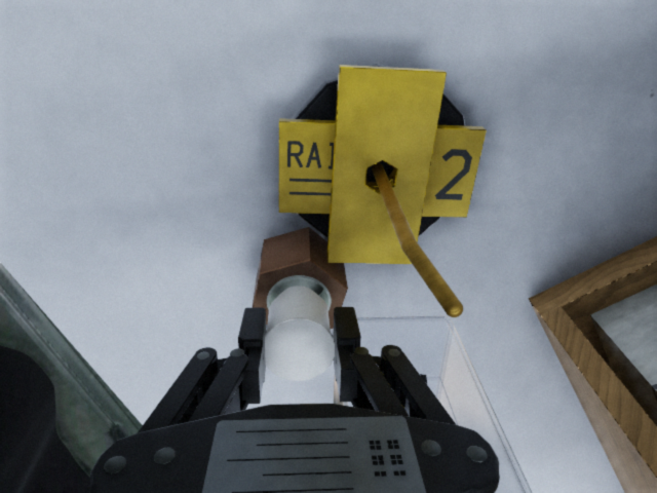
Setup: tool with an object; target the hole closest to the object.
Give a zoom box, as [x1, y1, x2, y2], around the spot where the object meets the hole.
[230, 260, 370, 400]
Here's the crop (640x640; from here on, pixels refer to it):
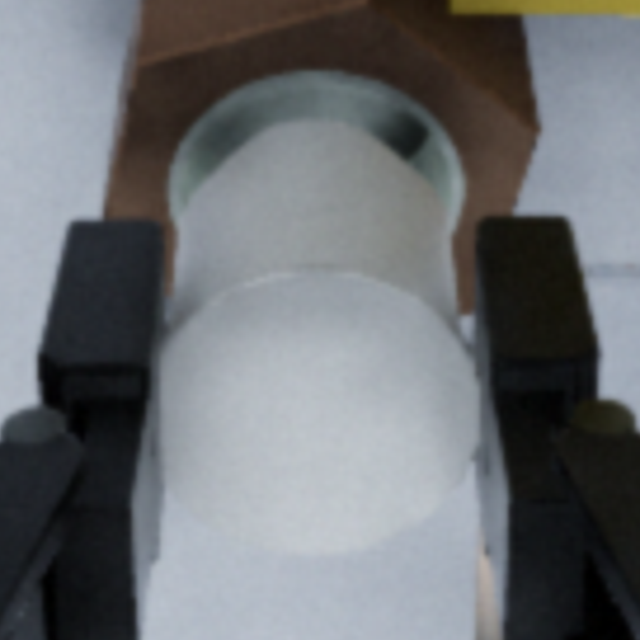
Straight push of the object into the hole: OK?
Not yet. Tilt the object's rear end 7° away from the camera, pivoting on its leading end. Then slide it straight in.
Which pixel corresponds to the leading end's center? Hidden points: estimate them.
(314, 239)
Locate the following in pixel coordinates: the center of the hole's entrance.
(316, 194)
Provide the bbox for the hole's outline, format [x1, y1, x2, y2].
[180, 81, 451, 299]
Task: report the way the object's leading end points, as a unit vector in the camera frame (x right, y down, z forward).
[-0.06, -0.39, 0.92]
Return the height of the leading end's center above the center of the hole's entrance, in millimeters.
6.0 mm
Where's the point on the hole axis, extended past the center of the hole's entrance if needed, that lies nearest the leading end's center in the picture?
(316, 235)
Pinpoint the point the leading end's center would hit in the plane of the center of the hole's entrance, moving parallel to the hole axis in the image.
(314, 198)
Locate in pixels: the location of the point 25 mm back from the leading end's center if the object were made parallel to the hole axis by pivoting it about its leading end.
(315, 442)
